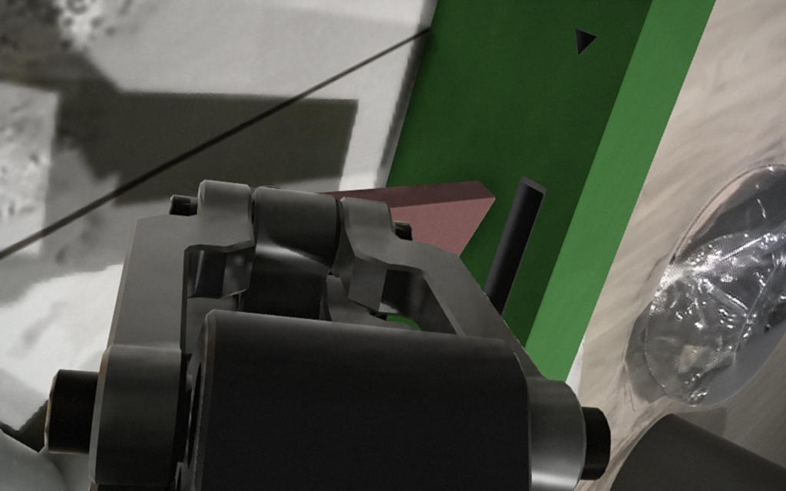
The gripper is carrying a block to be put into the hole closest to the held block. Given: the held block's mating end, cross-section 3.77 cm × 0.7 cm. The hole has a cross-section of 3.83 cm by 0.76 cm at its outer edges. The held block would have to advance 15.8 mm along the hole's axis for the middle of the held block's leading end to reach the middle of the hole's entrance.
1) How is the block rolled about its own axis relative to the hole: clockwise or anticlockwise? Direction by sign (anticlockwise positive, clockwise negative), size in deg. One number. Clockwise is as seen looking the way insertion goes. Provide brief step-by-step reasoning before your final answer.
Across its leading end, its midline runs from (446, 233) to (463, 251)
Matched to the hole, that would run from (444, 236) to (464, 248)
So it's rolled about 15° clockwise
So: -15
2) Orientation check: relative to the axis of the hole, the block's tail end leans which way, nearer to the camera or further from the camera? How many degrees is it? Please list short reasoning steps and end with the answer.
If it were straight, the block would be seen about 39° from end-on
It's seen about 38° from end-on
Its tail end leans 39 - 38 = 1° nearer to the camera, so its leading end points further from the camera
So: 1° nearer
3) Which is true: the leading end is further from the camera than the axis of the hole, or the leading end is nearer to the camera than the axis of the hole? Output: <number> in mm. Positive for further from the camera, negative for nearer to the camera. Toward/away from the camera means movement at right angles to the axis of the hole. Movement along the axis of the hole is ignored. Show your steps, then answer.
Leading end at (454, 242), hole at (509, 253)
Gap along the axis ≈ 15.8 mm
Pushed straight in, it lands at (490, 235)
Its miss has a component of 15.0 px further from the camera
Scale that way ≈ 3.04 px/mm
Offset = 15.0 / 3.04 = 4.9 mm
So: 4.9
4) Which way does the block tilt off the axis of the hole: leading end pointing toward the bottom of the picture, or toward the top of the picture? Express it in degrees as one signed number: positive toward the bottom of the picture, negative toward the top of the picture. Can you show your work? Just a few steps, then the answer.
Leading end at (454, 242)
10 mm back along its center line: (430, 246)
If it were straight, that would be at (430, 246)
The difference has a component of 0.1 px toward the bottom of the picture
At about 4.01 px/mm, that's 0.1 / 4.01 = 0.0 mm
Its tail end leans asin(0.0 / 10) = 0° that way
So: 0
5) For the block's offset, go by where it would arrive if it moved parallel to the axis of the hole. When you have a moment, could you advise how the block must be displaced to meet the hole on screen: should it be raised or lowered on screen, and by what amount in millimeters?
Lowered, 5.7 mm
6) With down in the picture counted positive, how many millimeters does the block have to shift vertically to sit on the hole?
5.7 mm
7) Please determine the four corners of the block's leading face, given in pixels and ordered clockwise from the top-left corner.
(479, 179), (498, 197), (431, 301), (414, 283)
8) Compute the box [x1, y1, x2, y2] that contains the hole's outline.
[477, 181, 544, 322]
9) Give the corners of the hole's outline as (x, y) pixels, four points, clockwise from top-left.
(521, 181), (544, 193), (498, 322), (477, 308)
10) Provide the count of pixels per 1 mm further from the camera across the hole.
3.1
